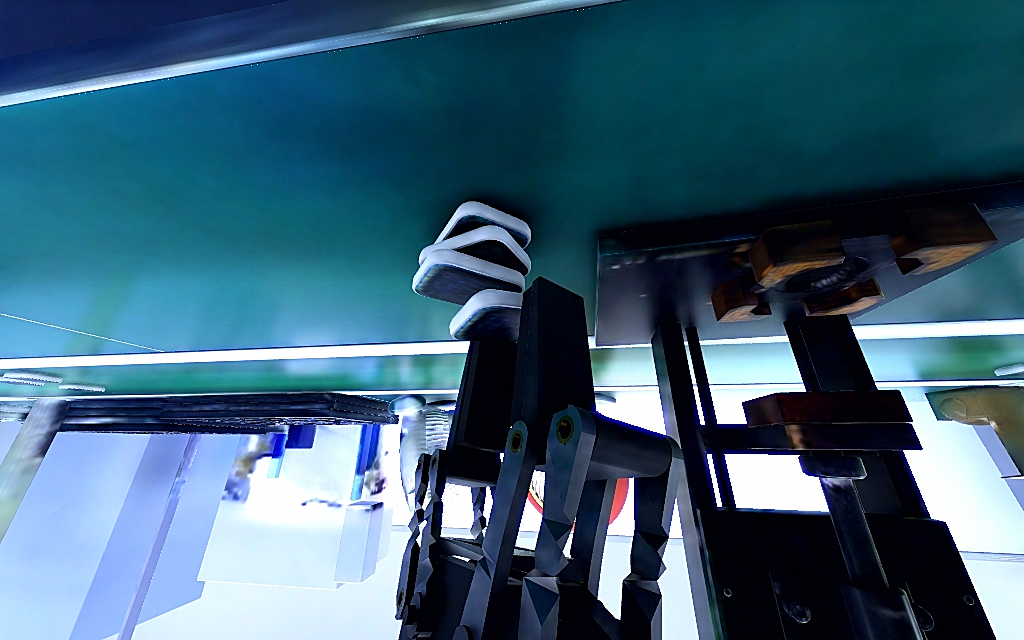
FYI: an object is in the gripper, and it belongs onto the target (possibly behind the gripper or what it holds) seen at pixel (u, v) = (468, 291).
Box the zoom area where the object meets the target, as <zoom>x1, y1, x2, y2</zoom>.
<zoom>310, 100, 640, 430</zoom>
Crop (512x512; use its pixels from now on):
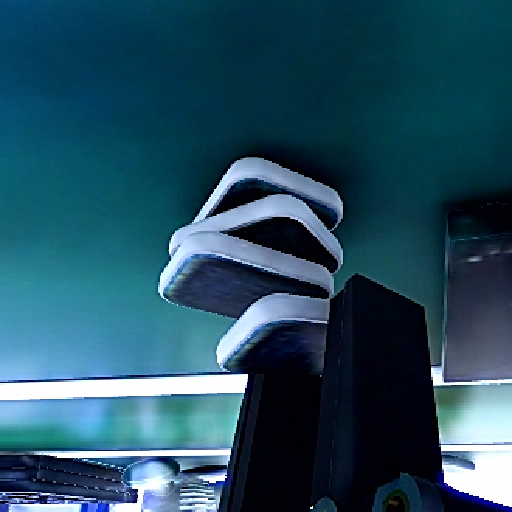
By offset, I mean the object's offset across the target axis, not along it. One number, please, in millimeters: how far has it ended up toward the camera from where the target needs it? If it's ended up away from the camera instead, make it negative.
+2.6 mm
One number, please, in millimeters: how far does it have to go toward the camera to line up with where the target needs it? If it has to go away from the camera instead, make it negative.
-2.6 mm
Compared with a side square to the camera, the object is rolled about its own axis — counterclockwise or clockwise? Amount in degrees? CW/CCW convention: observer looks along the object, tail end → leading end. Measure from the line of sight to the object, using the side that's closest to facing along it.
clockwise, 35.3 degrees
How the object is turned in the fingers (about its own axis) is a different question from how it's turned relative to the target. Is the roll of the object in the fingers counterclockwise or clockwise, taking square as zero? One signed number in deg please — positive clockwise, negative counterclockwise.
-0.5
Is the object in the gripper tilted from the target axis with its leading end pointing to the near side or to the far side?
far side
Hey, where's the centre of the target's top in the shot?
(245, 296)
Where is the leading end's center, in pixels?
(304, 320)
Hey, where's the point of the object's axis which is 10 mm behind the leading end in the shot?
(310, 351)
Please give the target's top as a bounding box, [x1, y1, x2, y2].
[160, 254, 330, 328]
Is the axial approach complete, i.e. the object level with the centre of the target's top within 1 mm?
no
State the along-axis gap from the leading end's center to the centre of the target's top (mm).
8.4 mm
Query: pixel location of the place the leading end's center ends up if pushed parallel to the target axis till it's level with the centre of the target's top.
(305, 295)
